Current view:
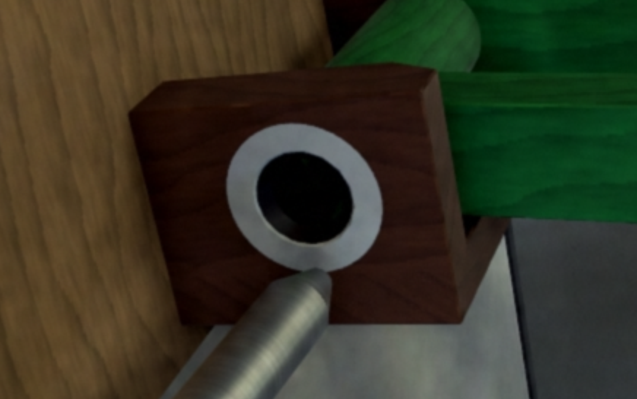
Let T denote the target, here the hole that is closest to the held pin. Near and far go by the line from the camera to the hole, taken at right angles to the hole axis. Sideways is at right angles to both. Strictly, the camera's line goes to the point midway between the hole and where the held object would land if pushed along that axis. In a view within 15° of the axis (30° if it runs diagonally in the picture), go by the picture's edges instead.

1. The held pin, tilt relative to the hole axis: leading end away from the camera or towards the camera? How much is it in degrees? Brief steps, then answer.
Leading end at (319, 279)
20 mm back along its center line: (254, 361)
If it were straight, that would be at (265, 360)
The difference has a component of 7.7 px away from the camera
At about 6.65 px/mm, that's 7.7 / 6.65 = 1.2 mm
Its back end leans asin(1.2 / 20) = 3° that way, so its leading end points towards the camera
Answer: 3° towards
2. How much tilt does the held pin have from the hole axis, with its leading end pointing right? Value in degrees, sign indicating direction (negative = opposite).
3
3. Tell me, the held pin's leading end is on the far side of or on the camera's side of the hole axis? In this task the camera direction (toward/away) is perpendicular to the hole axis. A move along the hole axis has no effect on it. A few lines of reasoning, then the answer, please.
Leading end at (319, 279), hole at (303, 198)
Gap along the axis ≈ 3.2 mm
Pushed straight in, it lands at (327, 268)
Its miss has a component of 42.7 px away from the camera
Scale that way ≈ 6.46 px/mm
Offset = 42.7 / 6.46 = 6.6 mm
Answer: Far side
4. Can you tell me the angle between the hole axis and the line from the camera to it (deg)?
33
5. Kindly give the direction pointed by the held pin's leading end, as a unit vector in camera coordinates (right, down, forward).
[0.45, -0.44, 0.78]
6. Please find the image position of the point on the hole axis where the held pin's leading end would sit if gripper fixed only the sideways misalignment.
(295, 209)
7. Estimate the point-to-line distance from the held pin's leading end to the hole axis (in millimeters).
10.1
